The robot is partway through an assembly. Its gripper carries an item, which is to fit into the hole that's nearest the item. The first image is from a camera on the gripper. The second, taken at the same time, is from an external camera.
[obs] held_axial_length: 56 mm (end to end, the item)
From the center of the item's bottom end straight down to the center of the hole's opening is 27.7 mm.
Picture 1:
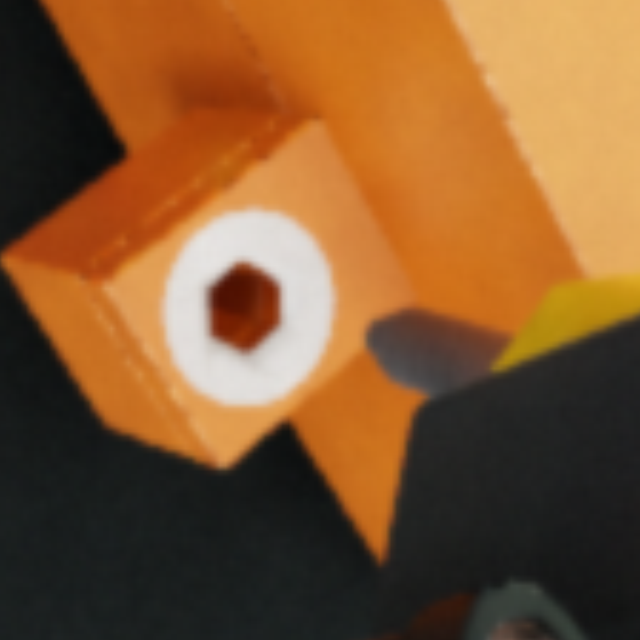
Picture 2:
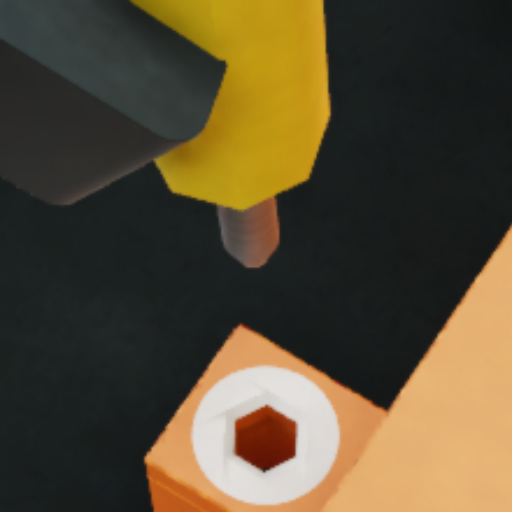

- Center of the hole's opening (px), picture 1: (250, 308)
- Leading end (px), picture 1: (378, 335)
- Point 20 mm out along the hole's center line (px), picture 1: (395, 341)
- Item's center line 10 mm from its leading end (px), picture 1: (465, 364)
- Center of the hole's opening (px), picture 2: (265, 434)
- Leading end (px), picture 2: (254, 257)
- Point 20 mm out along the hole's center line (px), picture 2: (265, 358)
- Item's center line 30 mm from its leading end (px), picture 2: (227, 76)
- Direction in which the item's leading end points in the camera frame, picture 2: [0.01, 0.27, 0.96]
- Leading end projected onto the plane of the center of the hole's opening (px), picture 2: (255, 374)
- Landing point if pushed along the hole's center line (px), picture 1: (175, 289)
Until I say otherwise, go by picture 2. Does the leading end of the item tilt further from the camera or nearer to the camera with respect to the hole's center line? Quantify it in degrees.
Nearer, 1°
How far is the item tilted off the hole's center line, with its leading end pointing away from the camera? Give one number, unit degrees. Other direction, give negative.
-1
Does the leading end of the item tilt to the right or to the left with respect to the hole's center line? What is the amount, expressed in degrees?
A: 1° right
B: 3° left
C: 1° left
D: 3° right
D
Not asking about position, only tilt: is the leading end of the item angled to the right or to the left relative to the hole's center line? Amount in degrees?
Right, 3°
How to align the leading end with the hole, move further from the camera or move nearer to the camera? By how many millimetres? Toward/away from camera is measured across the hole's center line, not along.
Nearer, 6.6 mm
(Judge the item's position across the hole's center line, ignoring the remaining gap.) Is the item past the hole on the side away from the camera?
Yes
